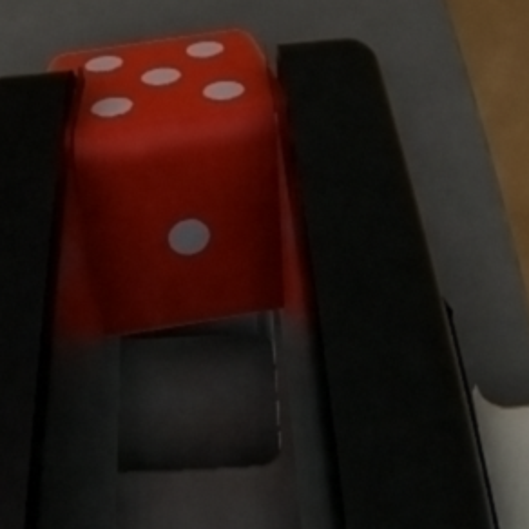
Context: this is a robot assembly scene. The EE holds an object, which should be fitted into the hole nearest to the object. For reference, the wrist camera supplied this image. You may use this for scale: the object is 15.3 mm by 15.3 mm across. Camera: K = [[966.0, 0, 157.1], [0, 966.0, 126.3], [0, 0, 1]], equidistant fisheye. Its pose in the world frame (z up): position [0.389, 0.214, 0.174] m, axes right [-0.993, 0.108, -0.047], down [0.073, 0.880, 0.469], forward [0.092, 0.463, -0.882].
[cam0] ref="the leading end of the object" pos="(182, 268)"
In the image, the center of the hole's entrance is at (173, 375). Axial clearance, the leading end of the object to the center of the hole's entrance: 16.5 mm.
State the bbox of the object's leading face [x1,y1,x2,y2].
[74, 199, 310, 350]
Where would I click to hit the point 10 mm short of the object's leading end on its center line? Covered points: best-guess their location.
(169, 147)
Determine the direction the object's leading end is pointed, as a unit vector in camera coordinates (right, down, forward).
[0.10, 0.89, 0.45]
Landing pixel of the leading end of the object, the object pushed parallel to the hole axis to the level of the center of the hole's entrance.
(201, 371)
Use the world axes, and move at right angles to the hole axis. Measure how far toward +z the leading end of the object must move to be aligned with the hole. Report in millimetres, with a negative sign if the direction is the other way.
0.2
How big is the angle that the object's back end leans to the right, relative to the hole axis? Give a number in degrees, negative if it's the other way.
4
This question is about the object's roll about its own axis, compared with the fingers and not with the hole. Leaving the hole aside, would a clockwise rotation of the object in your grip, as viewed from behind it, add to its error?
No
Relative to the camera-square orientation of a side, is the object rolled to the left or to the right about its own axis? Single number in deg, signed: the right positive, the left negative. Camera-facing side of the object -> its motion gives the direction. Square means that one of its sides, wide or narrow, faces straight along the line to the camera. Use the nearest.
5
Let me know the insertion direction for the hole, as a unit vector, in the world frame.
[0.00, 0.94, -0.35]
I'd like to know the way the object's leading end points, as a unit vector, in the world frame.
[0.00, 1.00, 0.02]
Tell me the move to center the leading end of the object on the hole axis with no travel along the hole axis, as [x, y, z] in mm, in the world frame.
[2.4, 0.1, 0.2]
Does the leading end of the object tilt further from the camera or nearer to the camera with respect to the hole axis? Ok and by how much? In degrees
21° nearer
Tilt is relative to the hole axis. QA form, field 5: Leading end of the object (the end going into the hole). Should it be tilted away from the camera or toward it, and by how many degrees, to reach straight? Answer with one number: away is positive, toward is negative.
21°
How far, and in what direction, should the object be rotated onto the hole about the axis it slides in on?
10 degrees clockwise
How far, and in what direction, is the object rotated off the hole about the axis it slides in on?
10 degrees counterclockwise
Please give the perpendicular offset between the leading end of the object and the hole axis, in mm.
2.4
